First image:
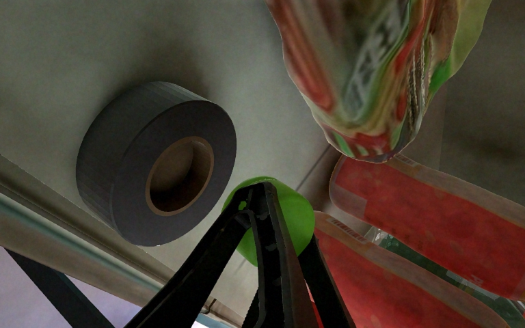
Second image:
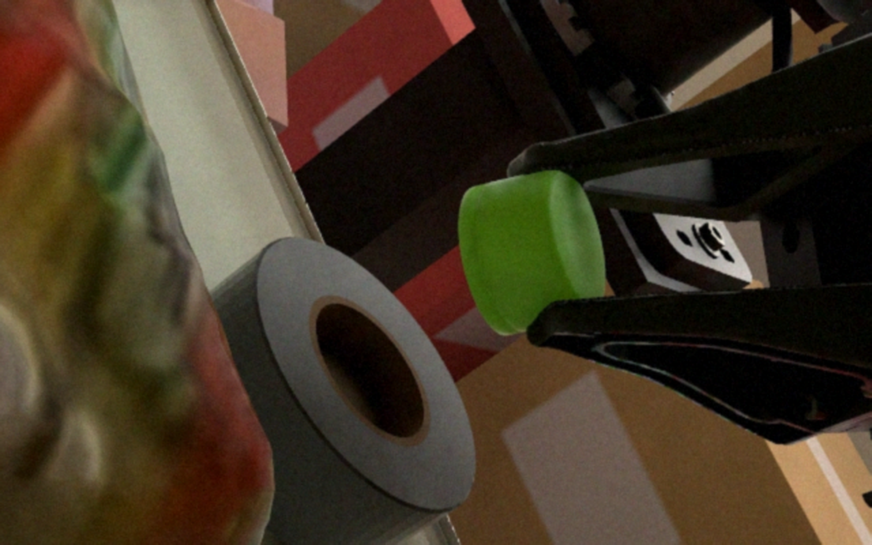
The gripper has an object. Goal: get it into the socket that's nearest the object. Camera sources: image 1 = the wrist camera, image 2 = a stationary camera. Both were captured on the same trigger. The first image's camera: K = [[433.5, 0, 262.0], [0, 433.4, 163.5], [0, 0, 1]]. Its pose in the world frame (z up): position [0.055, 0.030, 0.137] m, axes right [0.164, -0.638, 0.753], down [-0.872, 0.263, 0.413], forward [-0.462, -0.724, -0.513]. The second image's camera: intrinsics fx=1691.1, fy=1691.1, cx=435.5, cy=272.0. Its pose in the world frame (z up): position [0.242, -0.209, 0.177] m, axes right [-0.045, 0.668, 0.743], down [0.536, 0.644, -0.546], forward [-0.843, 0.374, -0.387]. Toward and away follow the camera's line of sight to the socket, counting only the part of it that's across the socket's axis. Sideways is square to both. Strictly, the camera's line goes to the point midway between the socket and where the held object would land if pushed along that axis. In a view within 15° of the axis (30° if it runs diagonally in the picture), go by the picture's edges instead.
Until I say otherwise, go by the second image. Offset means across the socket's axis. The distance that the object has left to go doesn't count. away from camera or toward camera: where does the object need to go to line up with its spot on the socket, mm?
away from camera, 3 mm
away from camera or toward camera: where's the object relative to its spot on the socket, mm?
toward camera, 3 mm
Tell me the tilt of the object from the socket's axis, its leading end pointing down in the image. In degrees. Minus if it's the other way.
-21
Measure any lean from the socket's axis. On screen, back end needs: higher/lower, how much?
Higher, 21°
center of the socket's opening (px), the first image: (182, 177)
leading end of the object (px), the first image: (254, 212)
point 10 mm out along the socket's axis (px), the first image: (198, 187)
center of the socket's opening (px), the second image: (371, 369)
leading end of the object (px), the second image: (489, 261)
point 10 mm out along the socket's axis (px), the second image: (407, 343)
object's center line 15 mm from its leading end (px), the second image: (560, 244)
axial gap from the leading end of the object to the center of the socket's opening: 36 mm
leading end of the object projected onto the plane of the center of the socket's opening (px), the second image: (355, 358)
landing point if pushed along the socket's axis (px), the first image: (190, 171)
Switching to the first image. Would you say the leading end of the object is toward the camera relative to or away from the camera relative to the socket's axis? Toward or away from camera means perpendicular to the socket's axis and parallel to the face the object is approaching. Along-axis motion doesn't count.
away
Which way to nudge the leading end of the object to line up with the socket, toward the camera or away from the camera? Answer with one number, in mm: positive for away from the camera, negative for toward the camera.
-3
